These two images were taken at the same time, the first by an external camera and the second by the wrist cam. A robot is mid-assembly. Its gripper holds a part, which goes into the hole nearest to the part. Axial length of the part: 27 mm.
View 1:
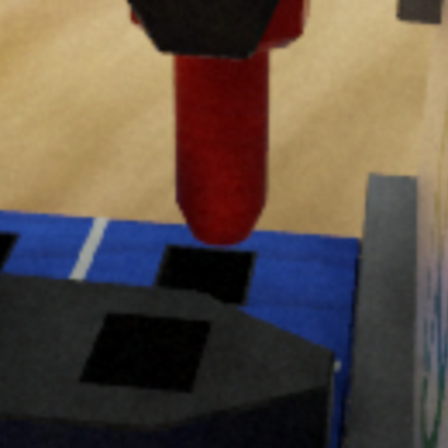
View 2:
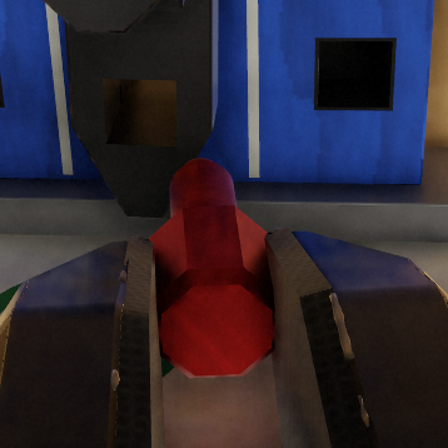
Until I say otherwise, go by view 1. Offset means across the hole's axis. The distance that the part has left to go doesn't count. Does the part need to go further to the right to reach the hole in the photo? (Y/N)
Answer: N

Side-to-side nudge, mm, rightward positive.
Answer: -5 mm

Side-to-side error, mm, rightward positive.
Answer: 5 mm

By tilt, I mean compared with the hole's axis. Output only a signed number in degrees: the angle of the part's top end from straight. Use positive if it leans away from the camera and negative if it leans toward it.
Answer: 8.5

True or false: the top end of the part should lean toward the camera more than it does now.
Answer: True

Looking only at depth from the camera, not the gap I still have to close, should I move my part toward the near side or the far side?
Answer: Toward the near side.

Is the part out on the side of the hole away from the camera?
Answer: Yes

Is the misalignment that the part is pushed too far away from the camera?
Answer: Yes
